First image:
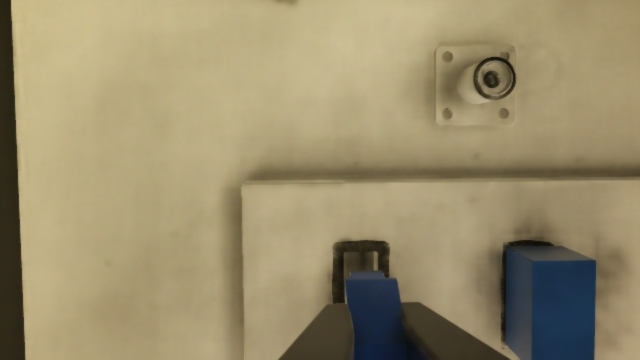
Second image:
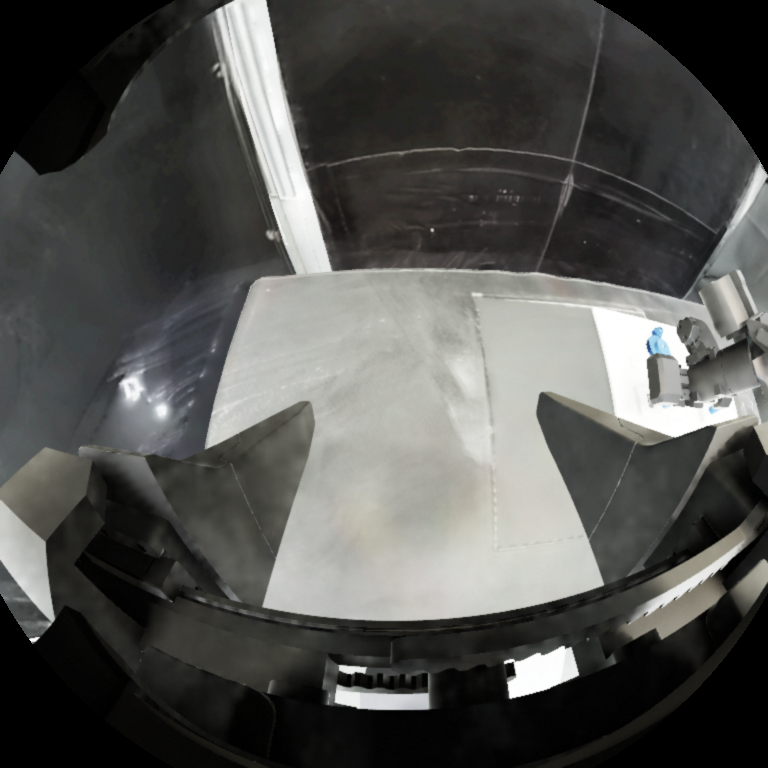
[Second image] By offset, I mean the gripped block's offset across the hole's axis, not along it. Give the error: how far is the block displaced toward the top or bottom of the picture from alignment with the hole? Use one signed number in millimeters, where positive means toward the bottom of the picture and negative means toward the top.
+1.9 mm
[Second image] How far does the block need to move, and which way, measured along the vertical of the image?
1.9 mm toward the top
